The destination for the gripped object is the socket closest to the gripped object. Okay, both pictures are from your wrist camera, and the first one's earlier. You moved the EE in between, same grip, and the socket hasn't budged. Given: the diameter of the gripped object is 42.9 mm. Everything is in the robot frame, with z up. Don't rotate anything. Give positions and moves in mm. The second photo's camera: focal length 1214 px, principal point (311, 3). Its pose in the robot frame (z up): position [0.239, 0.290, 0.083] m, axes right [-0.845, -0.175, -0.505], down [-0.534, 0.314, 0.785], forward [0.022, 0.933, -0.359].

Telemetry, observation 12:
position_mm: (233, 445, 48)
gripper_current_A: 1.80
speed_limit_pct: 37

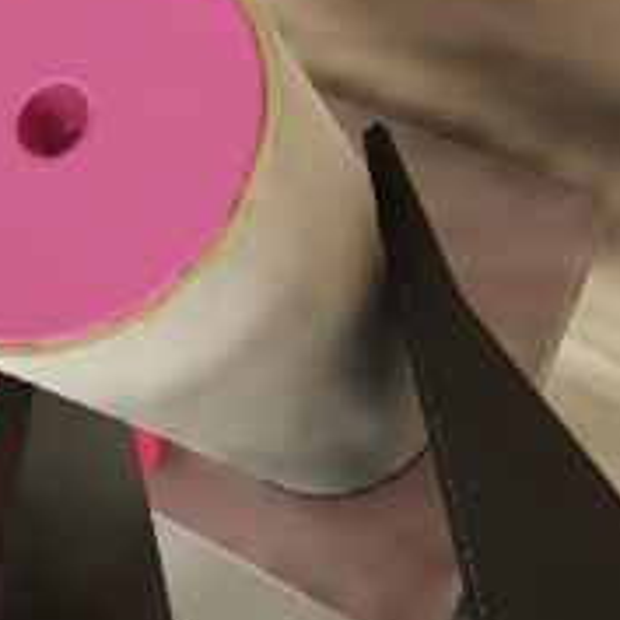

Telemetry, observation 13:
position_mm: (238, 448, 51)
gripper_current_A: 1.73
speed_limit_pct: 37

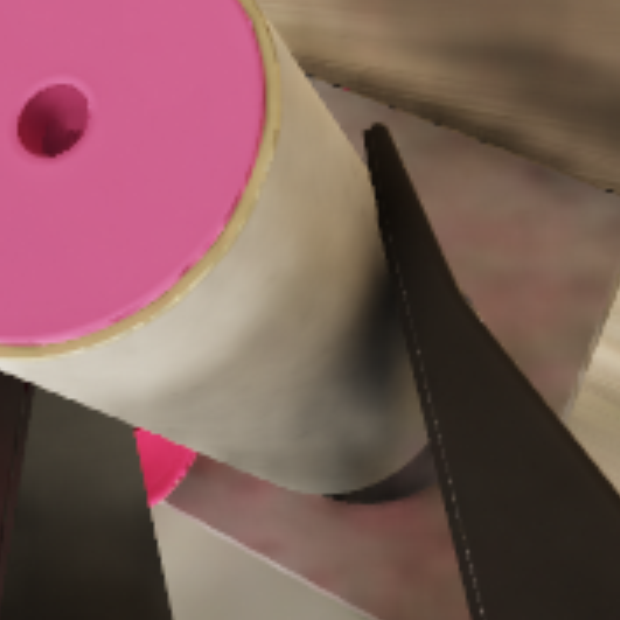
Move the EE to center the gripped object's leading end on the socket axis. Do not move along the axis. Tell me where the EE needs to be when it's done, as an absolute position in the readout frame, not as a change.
(237, 448, 47)
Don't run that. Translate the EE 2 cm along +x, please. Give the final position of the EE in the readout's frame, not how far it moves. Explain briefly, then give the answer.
Now at (238, 448, 51)
Move by (20, 0, 0)
x: 238 + 20 = 258
y: 448 + 0 = 448
z: 51 + 0 = 51
Final answer: (258, 448, 51)
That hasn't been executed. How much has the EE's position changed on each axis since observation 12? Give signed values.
(5, 3, 3)
